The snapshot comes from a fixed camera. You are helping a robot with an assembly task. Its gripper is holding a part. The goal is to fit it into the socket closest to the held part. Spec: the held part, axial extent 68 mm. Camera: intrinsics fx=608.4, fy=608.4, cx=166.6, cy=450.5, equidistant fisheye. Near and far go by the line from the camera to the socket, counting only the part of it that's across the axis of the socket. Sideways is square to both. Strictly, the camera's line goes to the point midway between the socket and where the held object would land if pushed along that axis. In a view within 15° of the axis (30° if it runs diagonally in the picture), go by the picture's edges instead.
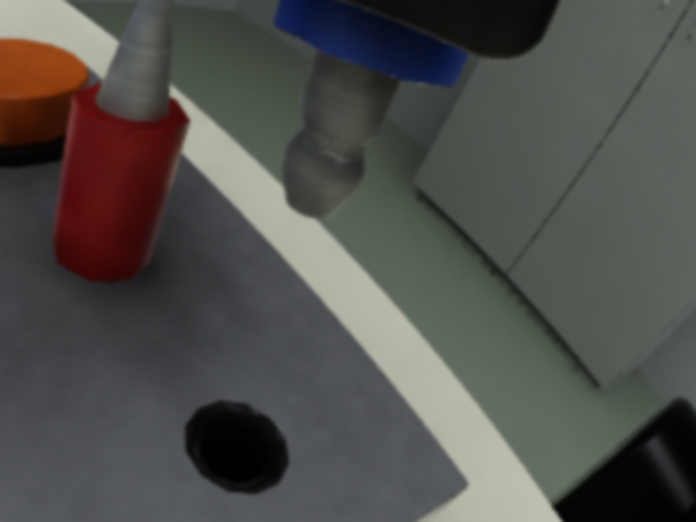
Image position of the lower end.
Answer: [308, 207]

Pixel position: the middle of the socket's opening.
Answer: [237, 445]

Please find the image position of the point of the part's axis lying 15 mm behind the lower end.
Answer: [354, 75]

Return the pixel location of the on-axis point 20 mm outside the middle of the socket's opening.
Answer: [293, 349]

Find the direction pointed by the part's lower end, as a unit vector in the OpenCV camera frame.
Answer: [-0.16, 0.57, 0.80]

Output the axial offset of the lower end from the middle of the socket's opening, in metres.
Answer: 0.035 m

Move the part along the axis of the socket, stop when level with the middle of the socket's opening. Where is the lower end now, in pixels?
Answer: [212, 408]

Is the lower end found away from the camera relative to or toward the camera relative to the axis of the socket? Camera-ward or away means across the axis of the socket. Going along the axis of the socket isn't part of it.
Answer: Away

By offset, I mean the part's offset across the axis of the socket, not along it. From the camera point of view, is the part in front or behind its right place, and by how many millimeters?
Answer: Behind, 4 mm

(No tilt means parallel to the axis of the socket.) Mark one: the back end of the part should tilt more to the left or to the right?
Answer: right

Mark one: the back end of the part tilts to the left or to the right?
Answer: left

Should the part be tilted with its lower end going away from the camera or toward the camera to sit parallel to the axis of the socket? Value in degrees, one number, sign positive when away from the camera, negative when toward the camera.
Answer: 0

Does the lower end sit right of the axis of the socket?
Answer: No

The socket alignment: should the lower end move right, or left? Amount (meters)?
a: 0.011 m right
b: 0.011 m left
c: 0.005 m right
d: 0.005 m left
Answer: c
